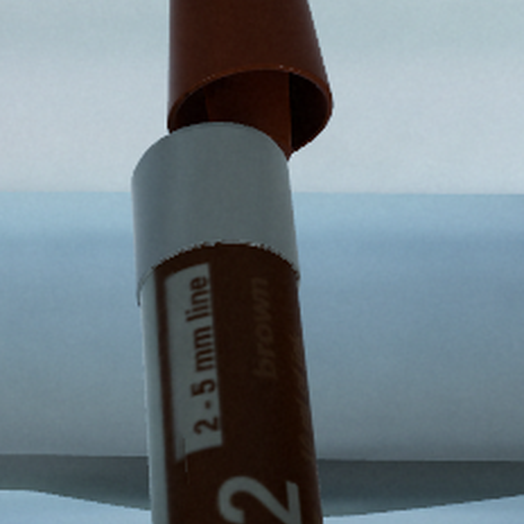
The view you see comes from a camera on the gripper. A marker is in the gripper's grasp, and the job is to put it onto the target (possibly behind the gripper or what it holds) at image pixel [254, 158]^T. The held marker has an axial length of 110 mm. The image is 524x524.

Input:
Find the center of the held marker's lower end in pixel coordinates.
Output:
(208, 172)
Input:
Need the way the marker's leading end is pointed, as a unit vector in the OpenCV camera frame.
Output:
[0.02, -0.88, 0.48]
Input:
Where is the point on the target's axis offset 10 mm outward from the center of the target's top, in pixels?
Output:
(263, 234)
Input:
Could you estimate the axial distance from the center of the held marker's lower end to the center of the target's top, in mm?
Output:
1.0 mm
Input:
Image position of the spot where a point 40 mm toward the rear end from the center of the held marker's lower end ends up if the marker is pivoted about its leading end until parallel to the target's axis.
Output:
(242, 494)
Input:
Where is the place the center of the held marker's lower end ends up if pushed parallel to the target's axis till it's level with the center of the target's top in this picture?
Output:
(207, 165)
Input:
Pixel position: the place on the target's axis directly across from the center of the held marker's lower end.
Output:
(255, 165)
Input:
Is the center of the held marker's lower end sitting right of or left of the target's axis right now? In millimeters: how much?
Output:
Left, 5.3 mm
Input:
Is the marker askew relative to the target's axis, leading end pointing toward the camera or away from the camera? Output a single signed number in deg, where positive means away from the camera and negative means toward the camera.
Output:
5.9
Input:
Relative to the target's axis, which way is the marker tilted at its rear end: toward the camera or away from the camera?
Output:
Toward
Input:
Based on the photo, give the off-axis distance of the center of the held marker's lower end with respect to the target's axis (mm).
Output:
5.3 mm
